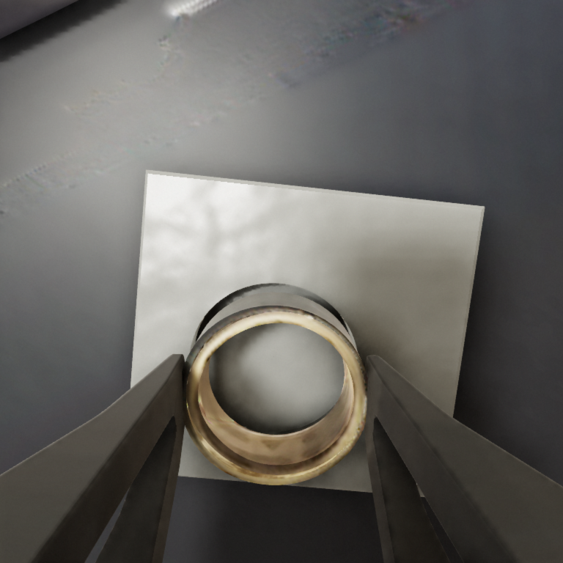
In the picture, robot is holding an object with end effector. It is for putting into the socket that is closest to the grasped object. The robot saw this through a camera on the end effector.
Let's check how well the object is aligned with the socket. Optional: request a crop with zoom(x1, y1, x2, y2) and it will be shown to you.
zoom(90, 210, 410, 530)
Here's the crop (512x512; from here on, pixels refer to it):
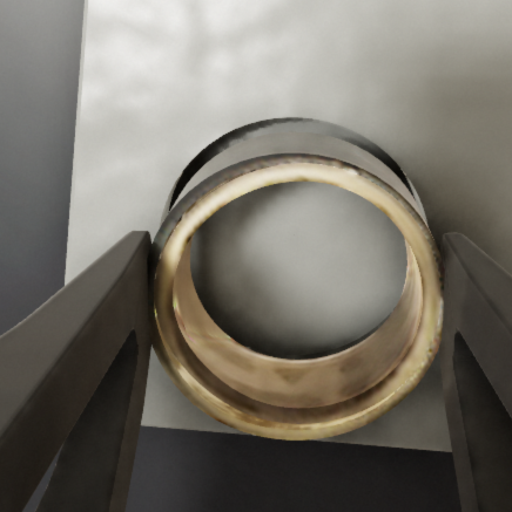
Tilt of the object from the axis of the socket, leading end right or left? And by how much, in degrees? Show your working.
Leading end at (297, 261)
10 mm back along its center line: (297, 284)
If it were straight, that would be at (297, 281)
The difference has a component of 0.8 px left
At about 6.41 px/mm, that's 0.8 / 6.41 = 0.1 mm
Its tail end leans asin(0.1 / 10) = 1° that way, so its leading end points right
Answer: 1° right
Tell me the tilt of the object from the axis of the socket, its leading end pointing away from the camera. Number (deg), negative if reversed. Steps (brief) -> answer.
Leading end at (297, 261)
10 mm back along its center line: (297, 284)
If it were straight, that would be at (297, 281)
The difference has a component of 2.8 px away from the camera
At about 6.19 px/mm, that's 2.8 / 6.19 = 0.5 mm
Its tail end leans asin(0.5 / 10) = 3° that way, so its leading end points towards the camera
Answer: -3
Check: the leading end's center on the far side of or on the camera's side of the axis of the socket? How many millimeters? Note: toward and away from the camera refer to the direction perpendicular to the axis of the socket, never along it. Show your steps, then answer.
Leading end at (297, 261), socket at (294, 250)
Gap along the axis ≈ 3.9 mm
Pushed straight in, it lands at (296, 254)
Its miss has a component of 4.0 px away from the camera
Scale that way ≈ 5.58 px/mm
Offset = 4.0 / 5.58 = 0.7 mm
Answer: 0.7 mm to the far side
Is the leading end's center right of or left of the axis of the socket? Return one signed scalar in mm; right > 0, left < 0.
+0.4
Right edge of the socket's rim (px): (431, 245)
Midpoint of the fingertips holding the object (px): (296, 262)
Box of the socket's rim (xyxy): [157, 117, 429, 378]
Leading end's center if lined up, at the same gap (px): (294, 257)
